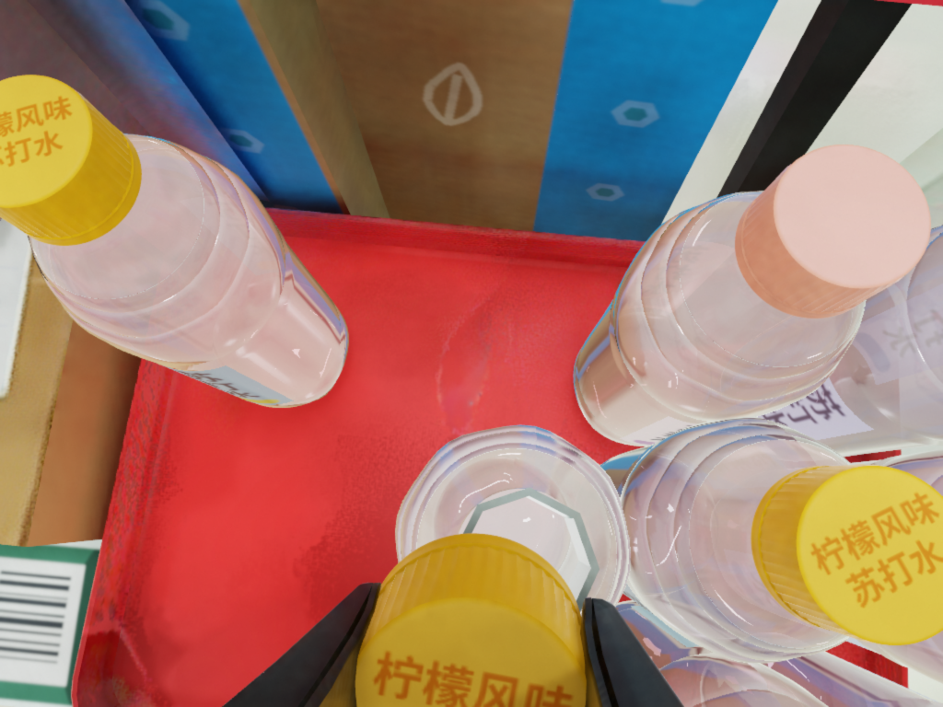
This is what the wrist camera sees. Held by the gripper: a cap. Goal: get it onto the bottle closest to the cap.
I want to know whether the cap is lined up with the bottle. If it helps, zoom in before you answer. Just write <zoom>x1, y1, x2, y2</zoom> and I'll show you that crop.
<zoom>240, 247, 700, 707</zoom>
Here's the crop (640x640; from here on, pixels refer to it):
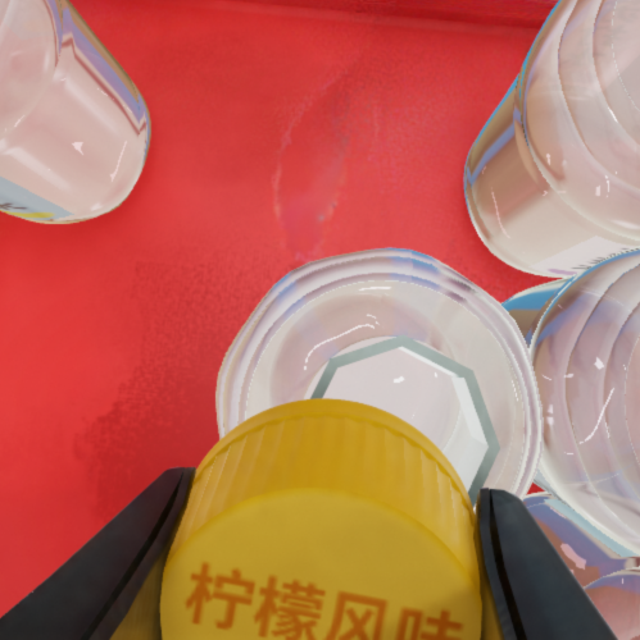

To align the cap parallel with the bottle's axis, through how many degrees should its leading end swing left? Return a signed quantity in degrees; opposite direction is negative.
2

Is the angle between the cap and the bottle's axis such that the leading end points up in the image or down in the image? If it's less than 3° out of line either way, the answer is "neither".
up

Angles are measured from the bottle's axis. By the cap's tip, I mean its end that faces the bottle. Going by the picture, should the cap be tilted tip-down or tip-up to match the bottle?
tip-down

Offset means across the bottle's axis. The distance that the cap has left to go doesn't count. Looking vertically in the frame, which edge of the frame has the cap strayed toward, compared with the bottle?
The bottom edge

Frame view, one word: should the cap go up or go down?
up
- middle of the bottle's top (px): (397, 439)
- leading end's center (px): (327, 542)
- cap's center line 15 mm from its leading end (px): (318, 630)
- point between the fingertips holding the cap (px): (328, 533)
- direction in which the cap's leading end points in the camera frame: [0.06, -0.10, 0.99]
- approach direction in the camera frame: [0.02, 0.21, 0.98]
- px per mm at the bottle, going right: 8.0

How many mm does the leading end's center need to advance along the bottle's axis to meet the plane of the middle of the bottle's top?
Hard to tell when looking along the axis: probably 11 to 24 mm. A look from the side would settle it.
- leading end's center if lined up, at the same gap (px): (407, 455)
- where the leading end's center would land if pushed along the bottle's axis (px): (329, 512)
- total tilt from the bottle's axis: 18°
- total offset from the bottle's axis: 12.3 mm
